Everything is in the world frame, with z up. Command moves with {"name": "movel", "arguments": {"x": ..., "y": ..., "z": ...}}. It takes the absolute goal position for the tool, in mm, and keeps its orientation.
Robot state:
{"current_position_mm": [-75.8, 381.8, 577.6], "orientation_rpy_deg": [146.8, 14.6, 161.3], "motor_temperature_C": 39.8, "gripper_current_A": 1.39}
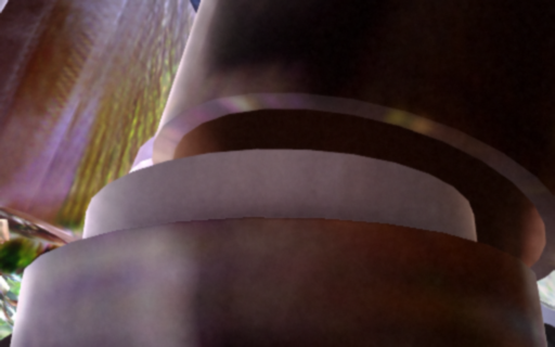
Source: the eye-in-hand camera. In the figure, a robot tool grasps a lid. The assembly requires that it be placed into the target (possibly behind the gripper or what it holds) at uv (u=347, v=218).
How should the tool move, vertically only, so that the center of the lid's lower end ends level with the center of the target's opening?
{"name": "movel", "arguments": {"x": -75.8, "y": 381.8, "z": 567.0}}

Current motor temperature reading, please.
39.8 C
